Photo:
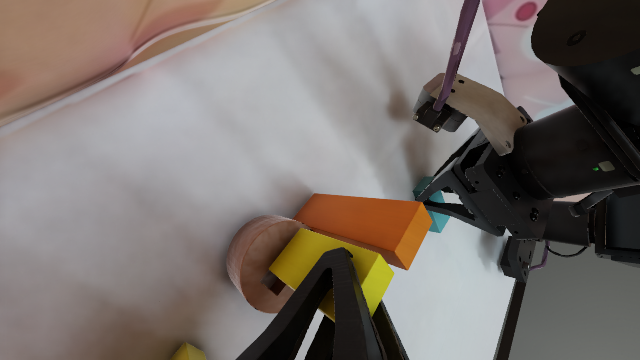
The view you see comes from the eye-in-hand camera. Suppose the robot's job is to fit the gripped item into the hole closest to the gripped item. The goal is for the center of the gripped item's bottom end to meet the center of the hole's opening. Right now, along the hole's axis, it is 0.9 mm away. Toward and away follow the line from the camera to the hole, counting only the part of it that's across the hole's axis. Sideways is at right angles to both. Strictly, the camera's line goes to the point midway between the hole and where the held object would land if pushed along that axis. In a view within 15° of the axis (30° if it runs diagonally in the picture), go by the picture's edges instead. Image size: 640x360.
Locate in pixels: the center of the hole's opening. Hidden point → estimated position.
(286, 266)

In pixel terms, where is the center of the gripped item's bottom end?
(292, 254)

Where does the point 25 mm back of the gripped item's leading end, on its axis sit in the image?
(317, 267)

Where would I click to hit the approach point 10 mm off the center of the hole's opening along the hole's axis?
(294, 271)

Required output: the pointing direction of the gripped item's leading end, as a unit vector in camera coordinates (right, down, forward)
[-0.59, -0.01, 0.81]

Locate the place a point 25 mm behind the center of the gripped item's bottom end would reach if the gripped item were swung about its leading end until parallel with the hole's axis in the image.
(317, 267)

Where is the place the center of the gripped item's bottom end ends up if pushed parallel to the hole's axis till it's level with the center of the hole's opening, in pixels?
(292, 253)

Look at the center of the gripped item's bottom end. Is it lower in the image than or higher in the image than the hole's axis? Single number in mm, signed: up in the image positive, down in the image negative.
7.3

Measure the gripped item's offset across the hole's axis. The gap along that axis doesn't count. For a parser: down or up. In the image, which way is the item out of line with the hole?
up

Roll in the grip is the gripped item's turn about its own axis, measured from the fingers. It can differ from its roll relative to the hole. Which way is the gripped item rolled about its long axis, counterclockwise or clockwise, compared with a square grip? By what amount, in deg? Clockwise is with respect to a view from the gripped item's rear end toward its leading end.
0.3 degrees clockwise

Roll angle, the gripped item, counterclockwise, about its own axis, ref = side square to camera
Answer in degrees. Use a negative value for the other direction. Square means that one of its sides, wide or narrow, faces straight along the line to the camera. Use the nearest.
-12.6
